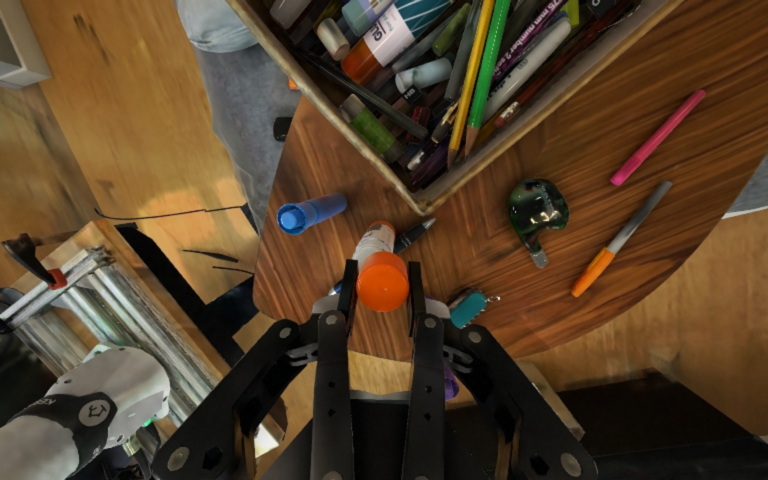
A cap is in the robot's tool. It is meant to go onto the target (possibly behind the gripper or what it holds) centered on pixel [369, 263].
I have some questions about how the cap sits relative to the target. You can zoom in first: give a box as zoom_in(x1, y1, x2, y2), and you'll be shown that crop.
zoom_in(320, 200, 430, 310)
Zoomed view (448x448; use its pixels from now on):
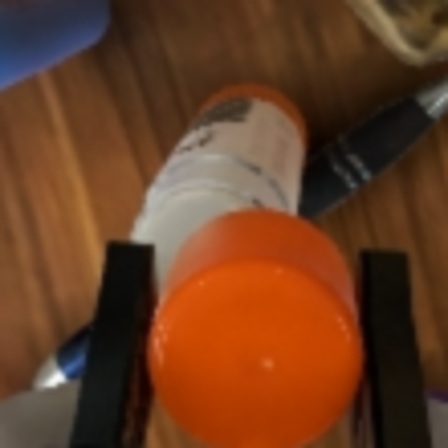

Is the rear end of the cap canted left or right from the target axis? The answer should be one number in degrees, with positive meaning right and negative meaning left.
4

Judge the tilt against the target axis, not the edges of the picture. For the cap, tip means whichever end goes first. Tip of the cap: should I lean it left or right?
Right.

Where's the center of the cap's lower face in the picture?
(258, 296)

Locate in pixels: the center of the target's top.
(203, 260)

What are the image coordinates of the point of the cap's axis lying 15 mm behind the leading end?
(259, 333)

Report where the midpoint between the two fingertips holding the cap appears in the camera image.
(257, 292)

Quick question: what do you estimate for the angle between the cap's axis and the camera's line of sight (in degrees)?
19

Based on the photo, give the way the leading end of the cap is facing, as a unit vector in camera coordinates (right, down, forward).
[-0.01, -0.22, 0.98]

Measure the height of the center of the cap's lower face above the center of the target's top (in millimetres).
11.6

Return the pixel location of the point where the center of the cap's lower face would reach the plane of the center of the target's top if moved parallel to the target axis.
(262, 271)

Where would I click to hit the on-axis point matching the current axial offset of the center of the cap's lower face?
(195, 284)

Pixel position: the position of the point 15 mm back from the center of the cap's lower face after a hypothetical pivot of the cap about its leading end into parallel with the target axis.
(252, 334)

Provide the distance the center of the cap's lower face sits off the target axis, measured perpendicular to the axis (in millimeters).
9.5
